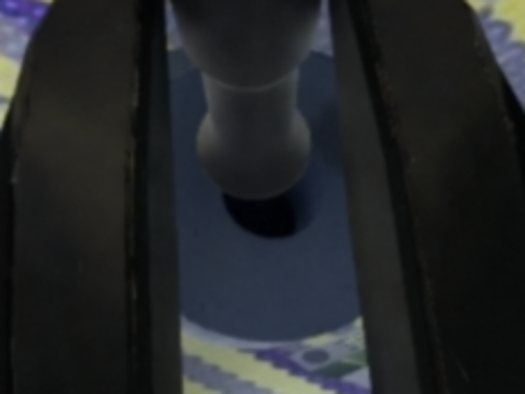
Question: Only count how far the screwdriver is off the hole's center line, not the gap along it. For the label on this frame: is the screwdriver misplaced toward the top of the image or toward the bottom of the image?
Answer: Top
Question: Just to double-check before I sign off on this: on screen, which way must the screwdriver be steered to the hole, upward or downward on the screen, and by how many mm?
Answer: Downward, 2 mm
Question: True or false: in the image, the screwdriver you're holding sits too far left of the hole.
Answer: True
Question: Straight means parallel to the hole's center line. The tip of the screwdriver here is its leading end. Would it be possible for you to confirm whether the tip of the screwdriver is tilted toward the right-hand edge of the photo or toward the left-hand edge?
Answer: It is tilted toward the right-hand edge.
